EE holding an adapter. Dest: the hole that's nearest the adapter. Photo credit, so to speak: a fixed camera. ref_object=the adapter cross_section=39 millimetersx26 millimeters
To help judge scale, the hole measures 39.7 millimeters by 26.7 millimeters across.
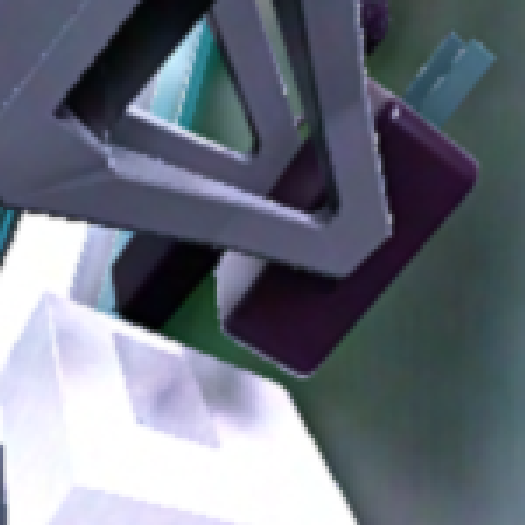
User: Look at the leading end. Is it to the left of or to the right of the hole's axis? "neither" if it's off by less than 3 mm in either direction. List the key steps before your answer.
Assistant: Leading end at x=255, y=326, hole at x=165, y=388
Gap along the axis ≈ 27.4 mm
Pushed straight in, it lands at x=197, y=401
Its miss has a component of 33.7 px to the right
Scale that way ≈ 3.67 px/mm
Offset = 33.7 / 3.67 = 9.2 mm
So: right
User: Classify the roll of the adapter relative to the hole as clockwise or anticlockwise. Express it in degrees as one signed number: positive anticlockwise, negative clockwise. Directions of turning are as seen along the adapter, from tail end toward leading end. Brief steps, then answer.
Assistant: Across its leading end, its midline runs from x=215, y=301 to x=294, y=349
Matched to the hole, that would run from x=217, y=308 to x=291, y=342
So it's rolled about 16° clockwise
So: -16
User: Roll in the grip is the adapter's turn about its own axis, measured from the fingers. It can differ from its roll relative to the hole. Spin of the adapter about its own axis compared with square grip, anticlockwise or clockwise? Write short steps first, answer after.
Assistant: Across its leading end, its midline runs from x=215, y=301 to x=294, y=349
Square in the fingers, that would run from x=216, y=307 to x=292, y=343
So it's rolled about 12° clockwise
So: clockwise
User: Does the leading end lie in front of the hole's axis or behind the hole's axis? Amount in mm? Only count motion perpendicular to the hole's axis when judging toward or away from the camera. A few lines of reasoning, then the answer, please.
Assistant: Leading end at x=255, y=326, hole at x=165, y=388
Gap along the axis ≈ 27.4 mm
Pushed straight in, it lands at x=197, y=401
Its miss has a component of 8.7 px away from the viewer
Scale that way ≈ 1.67 px/mm
Offset = 8.7 / 1.67 = 5.2 mm
So: behind, 5.2 mm
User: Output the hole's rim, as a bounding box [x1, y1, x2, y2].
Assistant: [110, 329, 224, 451]
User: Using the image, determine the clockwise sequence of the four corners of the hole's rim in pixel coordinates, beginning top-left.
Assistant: x=110, y=329, x=188, y=359, x=224, y=451, x=136, y=424
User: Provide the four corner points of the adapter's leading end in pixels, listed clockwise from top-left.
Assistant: x=212, y=273, x=285, y=318, x=303, y=385, x=217, y=335
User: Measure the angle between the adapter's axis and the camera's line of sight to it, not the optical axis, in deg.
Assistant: 71 deg
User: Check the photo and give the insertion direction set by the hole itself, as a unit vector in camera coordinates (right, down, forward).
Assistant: [-0.55, 0.70, 0.46]
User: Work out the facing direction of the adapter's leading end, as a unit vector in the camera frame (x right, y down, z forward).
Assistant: [-0.55, 0.69, 0.47]
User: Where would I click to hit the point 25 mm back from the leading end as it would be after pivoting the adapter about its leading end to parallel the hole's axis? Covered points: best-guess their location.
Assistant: x=316, y=246
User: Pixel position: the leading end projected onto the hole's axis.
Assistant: x=222, y=309
